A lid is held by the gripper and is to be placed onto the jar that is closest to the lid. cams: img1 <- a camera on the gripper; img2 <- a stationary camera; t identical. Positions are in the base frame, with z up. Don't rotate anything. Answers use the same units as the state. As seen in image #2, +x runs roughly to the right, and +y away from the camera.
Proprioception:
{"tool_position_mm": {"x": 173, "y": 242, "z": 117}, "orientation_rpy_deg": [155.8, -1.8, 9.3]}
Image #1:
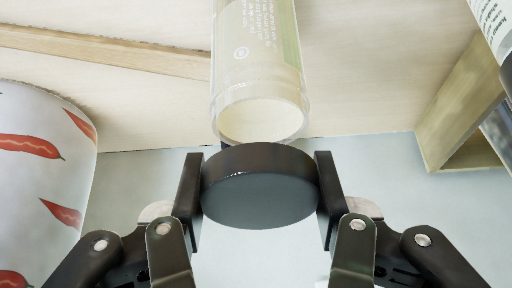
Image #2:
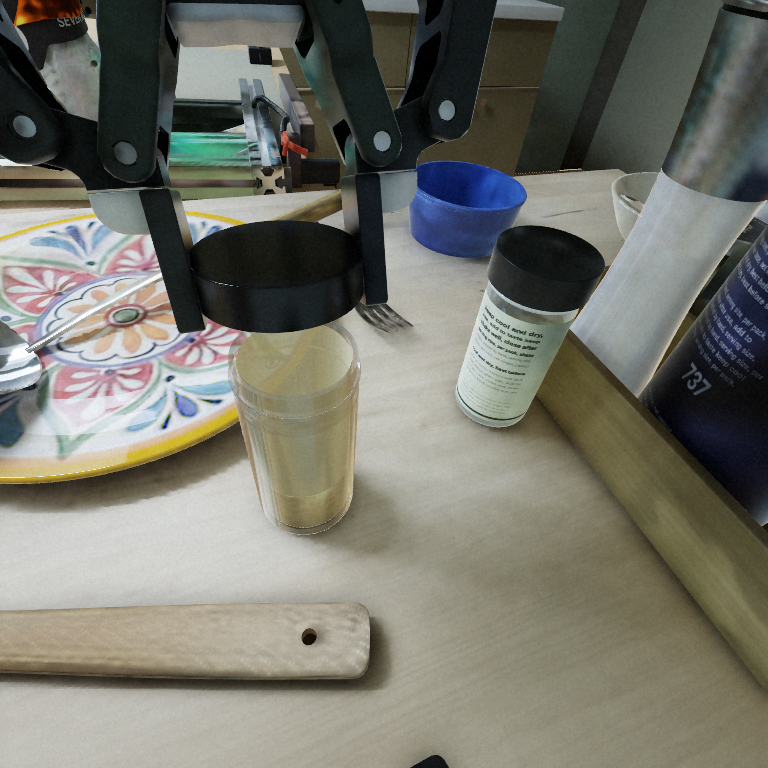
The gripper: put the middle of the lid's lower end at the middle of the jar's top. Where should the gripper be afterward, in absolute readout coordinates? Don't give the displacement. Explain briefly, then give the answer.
Now at {"x": 173, "y": 242, "z": 117}
Move by {"x": 2, "y": 0, "z": -26}
x: 173 + 2 = 175
y: 242 + 0 = 242
z: 117 - 26 = 91
Answer: {"x": 175, "y": 242, "z": 91}
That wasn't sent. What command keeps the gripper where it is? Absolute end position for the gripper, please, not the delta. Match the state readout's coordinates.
{"x": 173, "y": 242, "z": 117}
